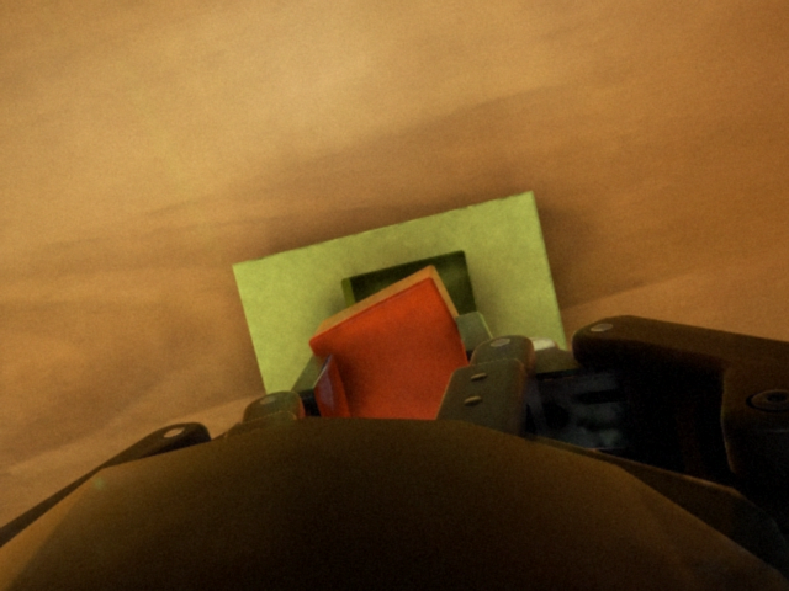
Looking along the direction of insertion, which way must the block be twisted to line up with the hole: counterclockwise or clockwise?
clockwise
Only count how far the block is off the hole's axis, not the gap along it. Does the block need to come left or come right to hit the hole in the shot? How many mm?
Right, 3 mm
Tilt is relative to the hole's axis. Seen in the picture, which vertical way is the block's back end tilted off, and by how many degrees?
Down, 2°
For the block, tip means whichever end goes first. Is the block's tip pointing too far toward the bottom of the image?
No
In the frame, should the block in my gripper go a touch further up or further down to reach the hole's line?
up
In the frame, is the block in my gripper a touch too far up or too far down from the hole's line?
down
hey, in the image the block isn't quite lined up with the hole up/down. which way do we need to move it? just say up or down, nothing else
up
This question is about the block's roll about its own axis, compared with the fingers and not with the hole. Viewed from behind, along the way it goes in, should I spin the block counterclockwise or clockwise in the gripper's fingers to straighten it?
clockwise
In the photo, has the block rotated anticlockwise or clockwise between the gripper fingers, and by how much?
It has rotated 13° anticlockwise between the fingers.
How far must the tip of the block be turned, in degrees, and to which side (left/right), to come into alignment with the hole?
2 degrees, right
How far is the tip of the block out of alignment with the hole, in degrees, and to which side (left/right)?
2 degrees, left
